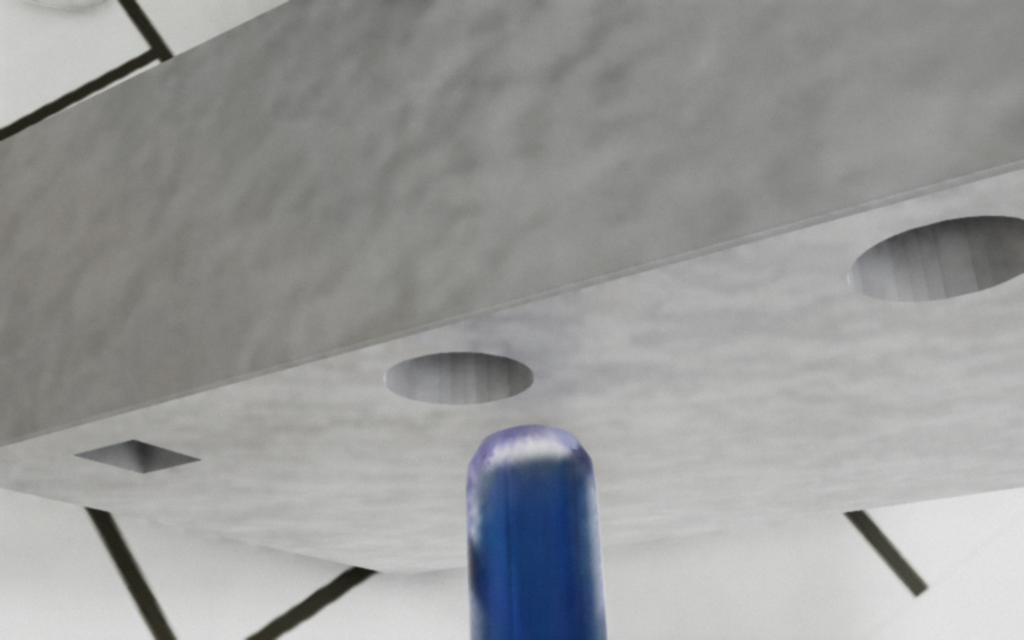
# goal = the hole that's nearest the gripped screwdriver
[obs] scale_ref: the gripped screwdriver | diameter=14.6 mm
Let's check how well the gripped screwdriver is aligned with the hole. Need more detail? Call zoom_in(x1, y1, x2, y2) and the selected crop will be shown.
zoom_in(330, 220, 750, 640)
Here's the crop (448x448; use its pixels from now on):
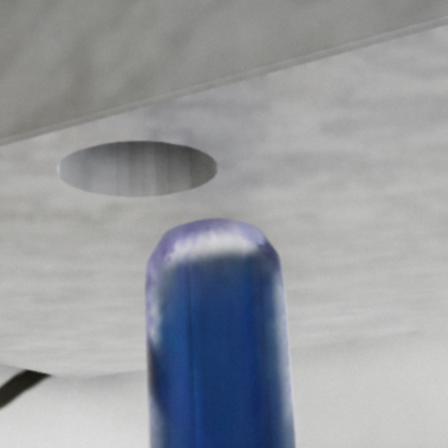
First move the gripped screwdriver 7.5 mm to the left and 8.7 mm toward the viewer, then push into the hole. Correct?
No. Swing the gripped screwdriver's back end 4° away from the viewer, pivoting on its leading end. Then make that move, and guide it straight in.
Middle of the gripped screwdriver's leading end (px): [211, 228]
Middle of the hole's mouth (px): [137, 170]
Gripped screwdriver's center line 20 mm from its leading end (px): [221, 418]
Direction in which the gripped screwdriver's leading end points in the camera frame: [-0.04, -0.89, 0.46]
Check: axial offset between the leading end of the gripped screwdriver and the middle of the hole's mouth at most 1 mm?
No
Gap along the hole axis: 3.5 mm
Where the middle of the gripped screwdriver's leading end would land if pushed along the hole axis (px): [210, 196]
